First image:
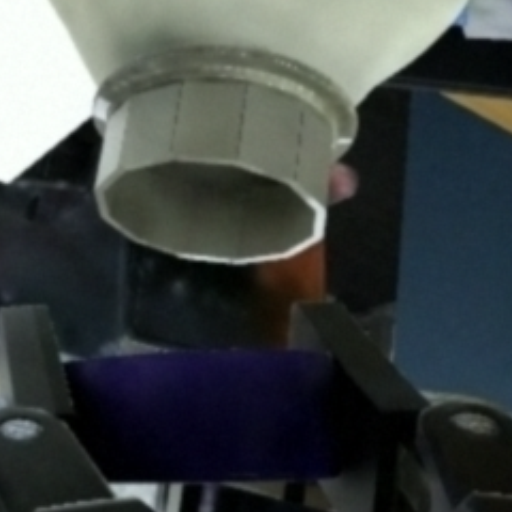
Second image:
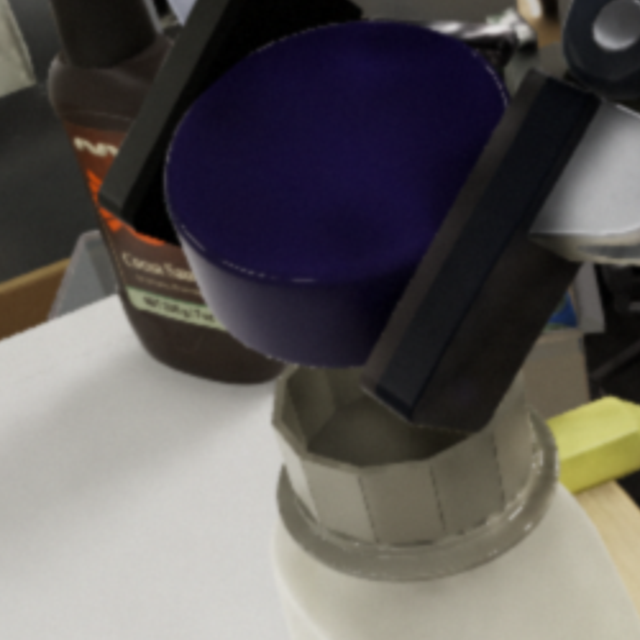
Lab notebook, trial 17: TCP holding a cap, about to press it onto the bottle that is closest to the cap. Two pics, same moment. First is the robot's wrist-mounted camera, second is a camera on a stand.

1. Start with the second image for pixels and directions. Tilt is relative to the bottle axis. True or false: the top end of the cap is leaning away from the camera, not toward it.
False

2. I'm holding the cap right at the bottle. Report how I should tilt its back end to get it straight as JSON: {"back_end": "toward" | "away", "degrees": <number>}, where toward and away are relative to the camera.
{"back_end": "away", "degrees": 18}

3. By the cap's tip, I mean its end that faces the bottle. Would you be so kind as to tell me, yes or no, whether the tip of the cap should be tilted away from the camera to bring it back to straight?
No
